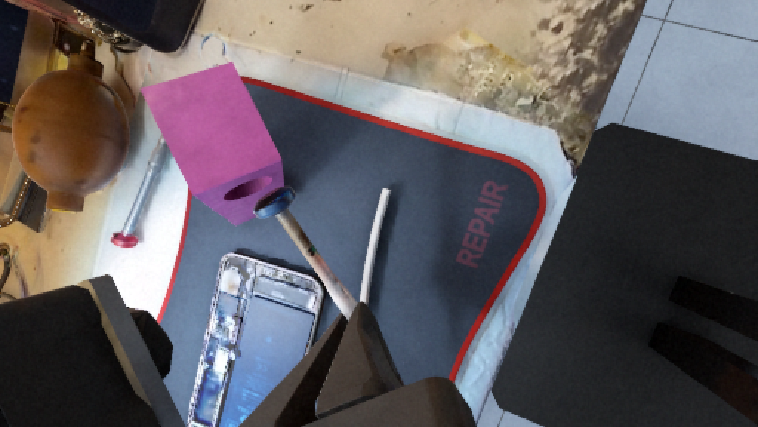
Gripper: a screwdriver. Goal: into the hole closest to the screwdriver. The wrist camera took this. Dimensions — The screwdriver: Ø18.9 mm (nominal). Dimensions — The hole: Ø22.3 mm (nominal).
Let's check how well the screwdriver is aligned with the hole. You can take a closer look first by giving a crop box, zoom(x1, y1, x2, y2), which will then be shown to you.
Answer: zoom(160, 50, 430, 320)
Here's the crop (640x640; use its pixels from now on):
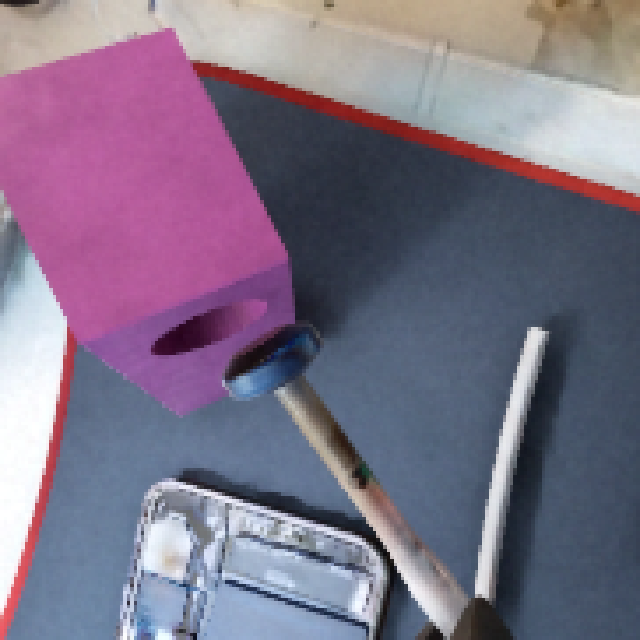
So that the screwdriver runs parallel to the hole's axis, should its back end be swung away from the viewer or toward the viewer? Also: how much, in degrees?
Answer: 19.5° toward
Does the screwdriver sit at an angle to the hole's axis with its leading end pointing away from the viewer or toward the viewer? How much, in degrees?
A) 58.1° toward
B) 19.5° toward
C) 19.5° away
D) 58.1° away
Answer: B
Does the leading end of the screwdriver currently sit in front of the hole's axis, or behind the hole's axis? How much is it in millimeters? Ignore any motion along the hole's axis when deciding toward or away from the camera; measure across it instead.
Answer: Unclear from this view: somewhere between 11.0 mm in front and 0.0 mm. I'd look again from closer, or from another side.
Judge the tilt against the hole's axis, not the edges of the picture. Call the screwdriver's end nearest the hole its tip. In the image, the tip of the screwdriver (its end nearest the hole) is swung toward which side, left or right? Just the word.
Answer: left
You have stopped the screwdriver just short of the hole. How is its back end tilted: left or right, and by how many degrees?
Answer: Right, 8.6°
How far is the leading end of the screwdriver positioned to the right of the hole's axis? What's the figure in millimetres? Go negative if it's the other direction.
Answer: 6.5
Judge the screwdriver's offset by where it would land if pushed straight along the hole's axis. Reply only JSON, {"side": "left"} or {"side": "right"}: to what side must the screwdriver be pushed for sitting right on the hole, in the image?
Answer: {"side": "left"}
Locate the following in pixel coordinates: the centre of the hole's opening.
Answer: (211, 328)
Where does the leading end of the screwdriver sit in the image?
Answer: (258, 341)
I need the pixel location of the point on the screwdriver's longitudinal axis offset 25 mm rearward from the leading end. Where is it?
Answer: (335, 450)
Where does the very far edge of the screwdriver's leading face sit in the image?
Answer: (253, 338)
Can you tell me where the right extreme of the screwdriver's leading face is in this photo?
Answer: (299, 315)
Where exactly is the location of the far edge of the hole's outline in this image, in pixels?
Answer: (218, 341)
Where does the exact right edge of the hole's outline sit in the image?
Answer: (267, 304)
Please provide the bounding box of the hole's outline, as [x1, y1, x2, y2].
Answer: [150, 300, 267, 355]
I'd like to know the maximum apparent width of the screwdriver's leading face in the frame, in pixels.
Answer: 97
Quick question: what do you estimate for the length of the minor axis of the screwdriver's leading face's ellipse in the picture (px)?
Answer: 11
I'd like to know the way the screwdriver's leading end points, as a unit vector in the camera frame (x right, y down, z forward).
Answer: [-0.47, -0.82, -0.33]
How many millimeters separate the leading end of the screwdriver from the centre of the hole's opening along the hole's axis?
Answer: 7.4 mm
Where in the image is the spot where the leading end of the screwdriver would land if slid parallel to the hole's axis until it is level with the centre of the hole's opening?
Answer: (240, 304)
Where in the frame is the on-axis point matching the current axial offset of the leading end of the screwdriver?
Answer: (228, 363)
